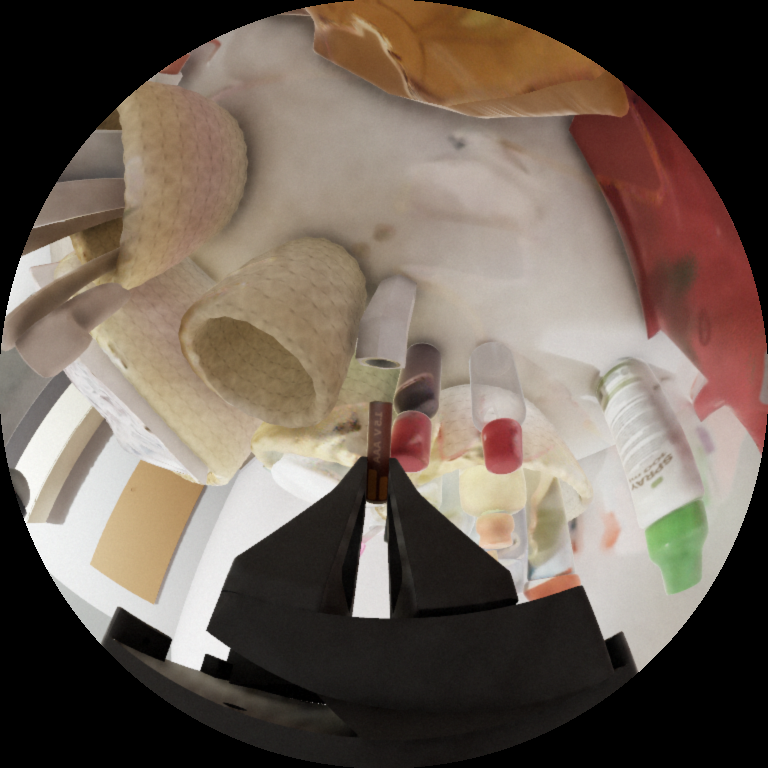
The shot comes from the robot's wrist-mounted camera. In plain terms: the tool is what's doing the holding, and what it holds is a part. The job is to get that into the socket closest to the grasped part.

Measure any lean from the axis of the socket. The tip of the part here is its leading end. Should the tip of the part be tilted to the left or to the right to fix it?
The tip should be tilted to the right.

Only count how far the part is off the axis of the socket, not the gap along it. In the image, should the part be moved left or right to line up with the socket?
Left

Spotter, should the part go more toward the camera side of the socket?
No

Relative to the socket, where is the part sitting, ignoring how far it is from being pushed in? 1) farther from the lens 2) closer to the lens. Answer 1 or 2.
2
